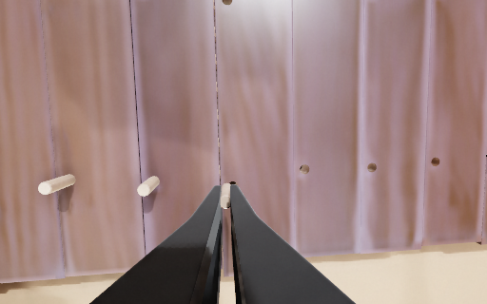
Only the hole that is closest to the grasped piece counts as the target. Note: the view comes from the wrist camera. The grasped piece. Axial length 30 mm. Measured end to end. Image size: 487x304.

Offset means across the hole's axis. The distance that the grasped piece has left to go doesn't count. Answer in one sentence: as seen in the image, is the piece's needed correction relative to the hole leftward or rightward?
Its needed correction is rightward.
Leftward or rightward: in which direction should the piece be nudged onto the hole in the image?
Rightward
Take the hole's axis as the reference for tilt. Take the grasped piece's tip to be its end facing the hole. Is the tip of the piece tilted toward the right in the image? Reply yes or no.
yes
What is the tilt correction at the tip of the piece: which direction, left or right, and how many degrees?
Left, 3.5°
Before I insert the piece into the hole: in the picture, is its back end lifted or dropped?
Lifted
